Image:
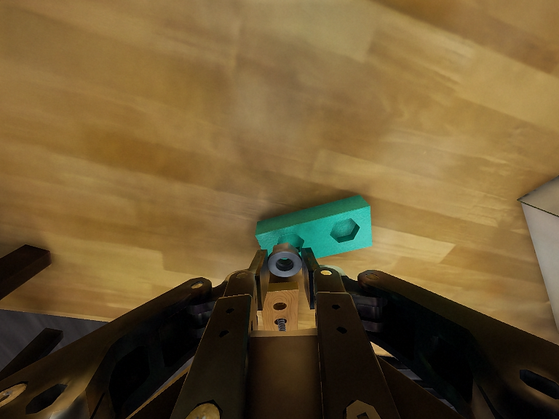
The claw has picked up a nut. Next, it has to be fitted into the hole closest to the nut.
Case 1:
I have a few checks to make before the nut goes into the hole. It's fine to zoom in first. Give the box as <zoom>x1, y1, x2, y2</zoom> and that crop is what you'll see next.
<zoom>220, 190, 320, 290</zoom>
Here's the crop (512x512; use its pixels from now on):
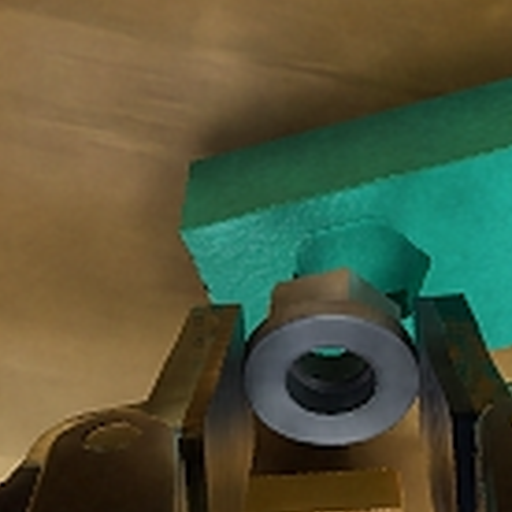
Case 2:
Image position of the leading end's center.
[328, 321]
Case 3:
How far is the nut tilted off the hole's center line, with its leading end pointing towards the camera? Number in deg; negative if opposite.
-1
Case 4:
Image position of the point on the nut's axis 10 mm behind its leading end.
[330, 372]
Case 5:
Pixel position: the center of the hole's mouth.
[358, 277]
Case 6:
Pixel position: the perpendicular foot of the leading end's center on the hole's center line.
[366, 355]
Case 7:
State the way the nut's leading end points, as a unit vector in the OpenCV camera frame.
[0.00, -0.48, 0.88]
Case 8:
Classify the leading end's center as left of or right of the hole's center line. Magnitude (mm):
5.1 mm left
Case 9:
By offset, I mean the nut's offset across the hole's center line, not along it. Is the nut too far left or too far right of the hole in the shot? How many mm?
Left, 5.1 mm
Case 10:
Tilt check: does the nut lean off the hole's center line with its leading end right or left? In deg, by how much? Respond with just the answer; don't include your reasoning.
1° right
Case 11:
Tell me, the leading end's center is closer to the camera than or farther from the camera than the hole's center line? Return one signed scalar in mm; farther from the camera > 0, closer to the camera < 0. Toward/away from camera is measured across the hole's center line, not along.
-7.1
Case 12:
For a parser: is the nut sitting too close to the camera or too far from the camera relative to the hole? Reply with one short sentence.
It is too close to the camera.
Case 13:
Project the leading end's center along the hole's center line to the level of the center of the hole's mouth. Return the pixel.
[324, 245]
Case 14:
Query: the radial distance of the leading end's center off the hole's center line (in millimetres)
8.8
